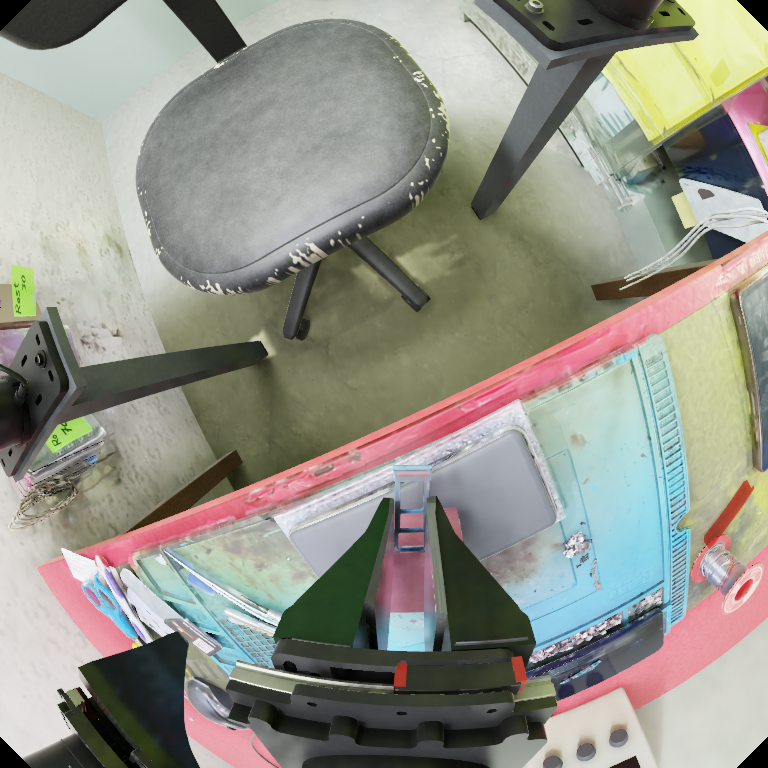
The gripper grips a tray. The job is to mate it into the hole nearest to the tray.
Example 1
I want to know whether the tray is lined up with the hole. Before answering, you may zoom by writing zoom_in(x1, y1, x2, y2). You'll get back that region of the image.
zoom_in(340, 450, 480, 590)
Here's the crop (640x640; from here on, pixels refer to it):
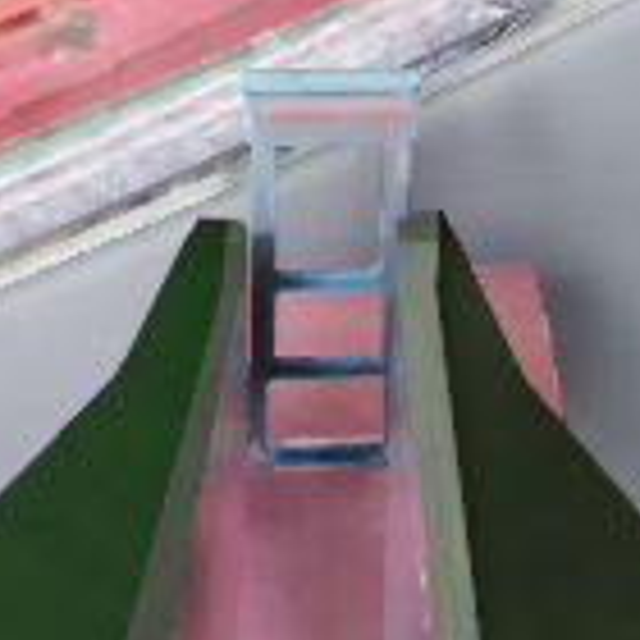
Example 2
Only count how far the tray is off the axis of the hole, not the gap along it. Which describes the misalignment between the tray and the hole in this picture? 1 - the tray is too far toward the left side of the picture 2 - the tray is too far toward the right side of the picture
1
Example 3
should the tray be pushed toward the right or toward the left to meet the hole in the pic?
toward the right
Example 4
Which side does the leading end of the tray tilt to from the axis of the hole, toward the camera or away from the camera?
toward
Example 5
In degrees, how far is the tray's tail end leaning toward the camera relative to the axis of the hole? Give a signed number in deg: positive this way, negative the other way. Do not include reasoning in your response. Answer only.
-3
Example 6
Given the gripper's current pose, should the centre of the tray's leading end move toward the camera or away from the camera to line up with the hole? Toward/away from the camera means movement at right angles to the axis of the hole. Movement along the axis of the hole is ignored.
away
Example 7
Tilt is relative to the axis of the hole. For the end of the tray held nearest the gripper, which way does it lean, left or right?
right
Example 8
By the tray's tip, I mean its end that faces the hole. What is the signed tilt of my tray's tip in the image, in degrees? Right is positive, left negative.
-4°
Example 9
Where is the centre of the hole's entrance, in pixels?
(340, 442)
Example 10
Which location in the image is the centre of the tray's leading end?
(322, 462)
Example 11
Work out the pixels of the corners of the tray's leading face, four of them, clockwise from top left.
(251, 459), (393, 458), (393, 465), (250, 465)
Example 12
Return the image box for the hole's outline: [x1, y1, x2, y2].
[264, 434, 416, 450]
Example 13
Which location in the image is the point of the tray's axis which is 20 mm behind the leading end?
(326, 288)
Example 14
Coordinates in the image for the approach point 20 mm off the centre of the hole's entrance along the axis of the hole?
(332, 280)
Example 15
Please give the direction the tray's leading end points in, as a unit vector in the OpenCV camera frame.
[0.01, 0.99, 0.11]
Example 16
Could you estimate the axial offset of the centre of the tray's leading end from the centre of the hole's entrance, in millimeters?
2.9
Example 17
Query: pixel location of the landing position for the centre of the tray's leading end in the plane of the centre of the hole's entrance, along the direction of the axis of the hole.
(323, 485)
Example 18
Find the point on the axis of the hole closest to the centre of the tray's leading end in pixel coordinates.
(339, 420)
